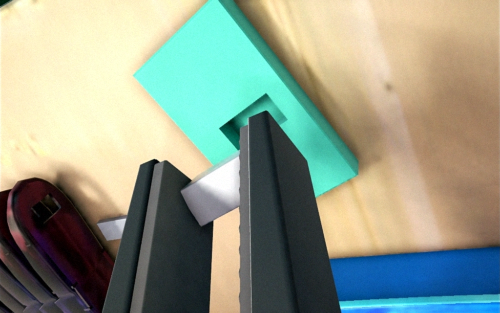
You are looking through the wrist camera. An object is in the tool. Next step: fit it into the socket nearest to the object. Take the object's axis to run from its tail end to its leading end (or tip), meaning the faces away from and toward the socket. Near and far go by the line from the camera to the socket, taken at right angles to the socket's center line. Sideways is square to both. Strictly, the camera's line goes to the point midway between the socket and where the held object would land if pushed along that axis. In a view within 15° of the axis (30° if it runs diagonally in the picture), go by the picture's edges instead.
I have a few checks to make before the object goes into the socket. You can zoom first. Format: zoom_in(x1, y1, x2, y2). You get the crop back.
zoom_in(190, 60, 380, 250)
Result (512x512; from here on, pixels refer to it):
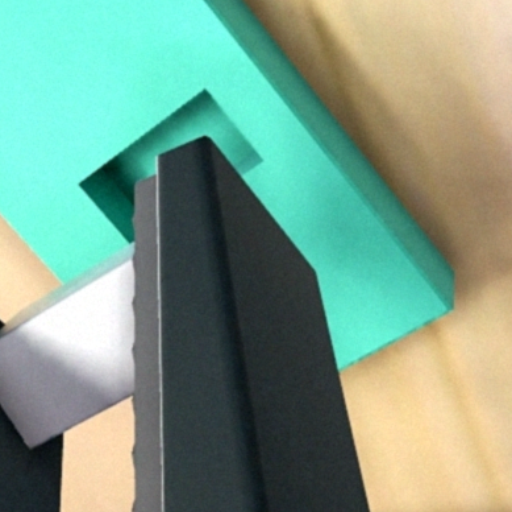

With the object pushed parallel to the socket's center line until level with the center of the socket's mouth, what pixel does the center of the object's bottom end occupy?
[199, 173]

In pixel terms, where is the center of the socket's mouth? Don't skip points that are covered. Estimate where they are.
[168, 172]

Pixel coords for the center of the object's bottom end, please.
[129, 306]

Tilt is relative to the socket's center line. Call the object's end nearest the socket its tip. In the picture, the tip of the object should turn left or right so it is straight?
left

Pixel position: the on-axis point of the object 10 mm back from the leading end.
[92, 346]

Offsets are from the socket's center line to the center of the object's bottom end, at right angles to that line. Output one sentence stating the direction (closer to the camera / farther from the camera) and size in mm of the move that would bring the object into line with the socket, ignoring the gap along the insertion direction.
Move it 2.0 mm farther from the camera.

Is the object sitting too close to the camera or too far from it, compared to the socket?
Too close

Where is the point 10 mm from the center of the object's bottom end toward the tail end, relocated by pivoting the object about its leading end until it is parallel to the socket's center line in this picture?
[98, 365]

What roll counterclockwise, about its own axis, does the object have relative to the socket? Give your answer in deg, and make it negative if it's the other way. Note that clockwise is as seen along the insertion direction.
-4

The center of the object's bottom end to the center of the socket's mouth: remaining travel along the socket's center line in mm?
31.2 mm

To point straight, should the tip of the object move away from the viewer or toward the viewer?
toward

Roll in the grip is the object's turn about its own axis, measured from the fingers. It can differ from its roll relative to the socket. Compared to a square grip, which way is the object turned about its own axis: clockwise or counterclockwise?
counterclockwise

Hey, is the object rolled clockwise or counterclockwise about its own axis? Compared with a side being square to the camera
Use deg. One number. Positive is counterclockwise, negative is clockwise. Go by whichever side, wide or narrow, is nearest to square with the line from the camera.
-15

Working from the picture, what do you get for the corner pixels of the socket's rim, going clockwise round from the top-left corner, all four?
[77, 184], [205, 88], [263, 160], [134, 249]
